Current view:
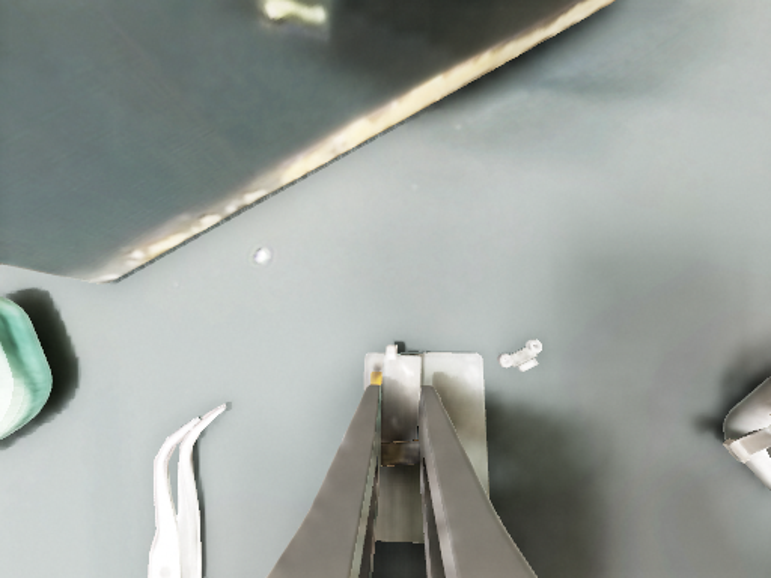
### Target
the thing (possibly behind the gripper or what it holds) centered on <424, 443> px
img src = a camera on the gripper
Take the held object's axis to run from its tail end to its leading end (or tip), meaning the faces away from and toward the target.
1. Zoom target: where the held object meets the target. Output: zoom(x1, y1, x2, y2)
zoom(210, 148, 640, 578)
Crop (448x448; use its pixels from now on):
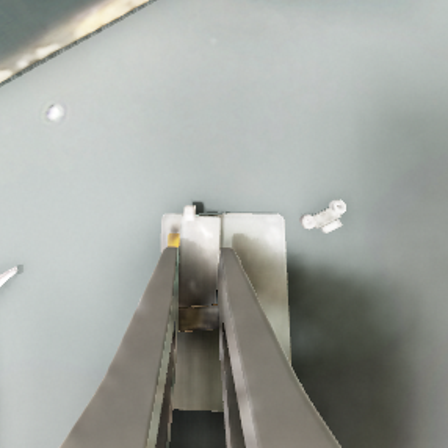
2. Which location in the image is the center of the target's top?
(223, 308)
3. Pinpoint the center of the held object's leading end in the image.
(198, 268)
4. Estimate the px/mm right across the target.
3.7
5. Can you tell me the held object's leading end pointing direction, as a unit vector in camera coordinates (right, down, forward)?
[0.04, 0.16, 0.99]
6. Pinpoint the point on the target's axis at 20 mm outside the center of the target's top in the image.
(230, 346)
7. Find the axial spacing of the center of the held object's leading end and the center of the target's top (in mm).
2 mm
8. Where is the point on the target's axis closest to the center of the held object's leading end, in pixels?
(224, 311)
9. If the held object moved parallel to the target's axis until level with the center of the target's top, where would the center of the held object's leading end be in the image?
(198, 267)
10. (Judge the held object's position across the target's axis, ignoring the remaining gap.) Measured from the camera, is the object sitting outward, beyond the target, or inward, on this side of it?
Inward
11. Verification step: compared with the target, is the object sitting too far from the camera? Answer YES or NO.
NO
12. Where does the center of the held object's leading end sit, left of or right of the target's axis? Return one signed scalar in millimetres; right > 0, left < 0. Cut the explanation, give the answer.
-6
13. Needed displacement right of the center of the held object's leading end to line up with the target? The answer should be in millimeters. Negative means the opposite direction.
6
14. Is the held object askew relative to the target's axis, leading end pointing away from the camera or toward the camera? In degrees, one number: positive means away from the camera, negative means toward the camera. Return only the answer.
0.3
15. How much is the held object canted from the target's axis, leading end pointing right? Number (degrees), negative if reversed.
-1.4
